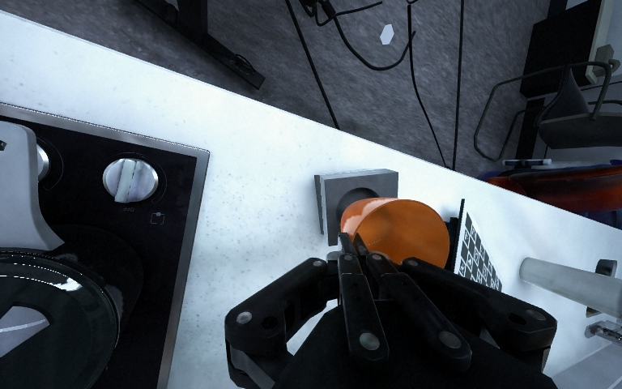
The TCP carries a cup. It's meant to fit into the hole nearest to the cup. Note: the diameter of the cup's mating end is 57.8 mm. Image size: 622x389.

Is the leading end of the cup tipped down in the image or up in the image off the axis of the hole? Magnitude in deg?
Down, 5°

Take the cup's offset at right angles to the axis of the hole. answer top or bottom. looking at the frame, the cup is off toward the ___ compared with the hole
bottom

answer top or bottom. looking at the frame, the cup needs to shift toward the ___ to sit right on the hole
top

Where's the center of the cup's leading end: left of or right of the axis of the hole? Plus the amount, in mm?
Left, 6.5 mm

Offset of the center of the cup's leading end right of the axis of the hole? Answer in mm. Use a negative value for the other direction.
-6.5
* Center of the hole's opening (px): [359, 211]
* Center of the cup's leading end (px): [362, 221]
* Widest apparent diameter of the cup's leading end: 45 px
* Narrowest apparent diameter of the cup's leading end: 42 px
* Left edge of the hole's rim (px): [336, 212]
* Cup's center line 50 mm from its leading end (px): [382, 237]
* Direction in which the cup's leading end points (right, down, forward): [-0.12, -0.16, 0.98]
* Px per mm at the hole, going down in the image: 0.8
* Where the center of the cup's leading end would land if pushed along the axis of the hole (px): [354, 213]
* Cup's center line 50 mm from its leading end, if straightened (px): [382, 242]
